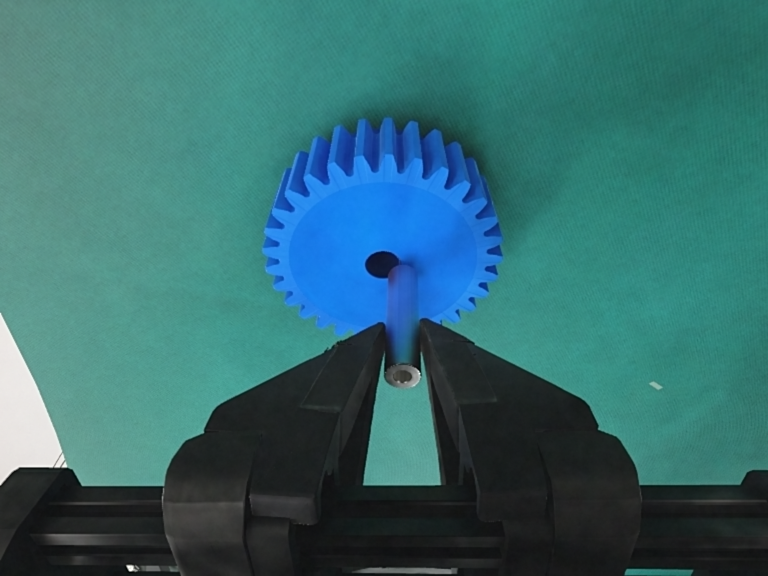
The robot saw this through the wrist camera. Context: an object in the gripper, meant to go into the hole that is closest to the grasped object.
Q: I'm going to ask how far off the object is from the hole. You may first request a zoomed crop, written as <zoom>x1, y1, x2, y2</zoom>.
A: <zoom>350, 220, 490, 360</zoom>
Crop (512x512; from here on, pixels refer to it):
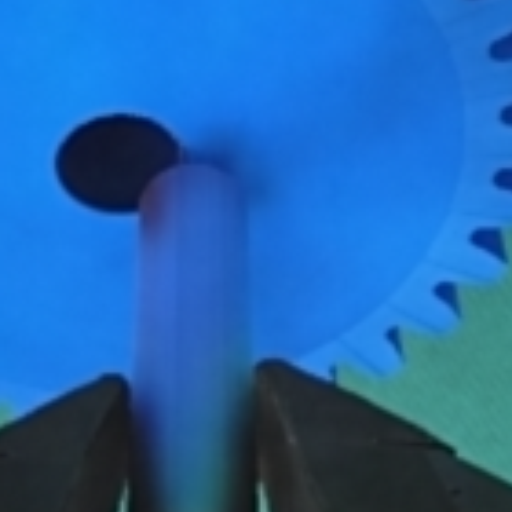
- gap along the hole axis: 4 mm
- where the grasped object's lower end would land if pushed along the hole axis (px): (192, 182)
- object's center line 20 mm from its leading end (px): (193, 323)
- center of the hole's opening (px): (120, 165)
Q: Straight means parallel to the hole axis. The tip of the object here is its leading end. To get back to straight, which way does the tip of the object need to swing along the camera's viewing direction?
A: Toward the camera
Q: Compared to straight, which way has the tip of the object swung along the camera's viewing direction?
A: Away from the camera
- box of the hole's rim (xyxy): [59, 117, 182, 211]
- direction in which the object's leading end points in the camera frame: [0.03, -0.62, 0.79]
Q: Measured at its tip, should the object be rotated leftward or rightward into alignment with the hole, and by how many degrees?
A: Leftward, 2°
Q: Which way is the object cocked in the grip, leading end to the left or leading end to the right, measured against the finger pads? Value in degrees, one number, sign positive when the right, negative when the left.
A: 0
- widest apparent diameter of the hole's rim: 124 px
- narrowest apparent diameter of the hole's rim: 95 px
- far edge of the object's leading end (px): (193, 249)
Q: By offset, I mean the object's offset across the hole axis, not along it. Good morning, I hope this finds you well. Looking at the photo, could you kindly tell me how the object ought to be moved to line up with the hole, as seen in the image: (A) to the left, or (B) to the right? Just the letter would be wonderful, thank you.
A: A
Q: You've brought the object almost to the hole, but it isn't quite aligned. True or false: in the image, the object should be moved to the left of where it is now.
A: True
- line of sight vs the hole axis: 40 deg
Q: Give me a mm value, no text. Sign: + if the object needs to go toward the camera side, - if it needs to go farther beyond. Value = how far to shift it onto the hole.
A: 3
